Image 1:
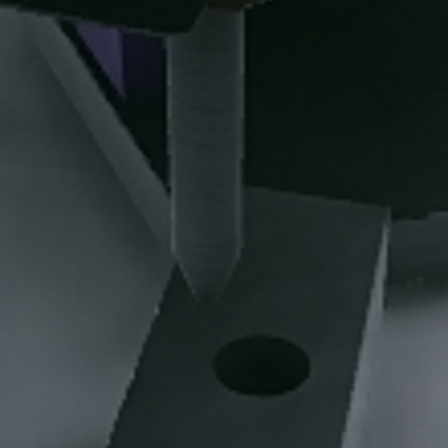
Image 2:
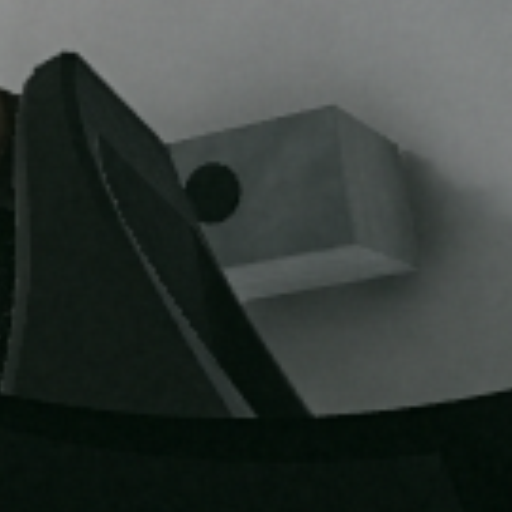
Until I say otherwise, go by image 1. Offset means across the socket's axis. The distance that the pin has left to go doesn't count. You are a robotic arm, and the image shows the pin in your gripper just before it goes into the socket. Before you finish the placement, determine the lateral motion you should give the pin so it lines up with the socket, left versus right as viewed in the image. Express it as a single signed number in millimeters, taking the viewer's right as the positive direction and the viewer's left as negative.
+5.0 mm
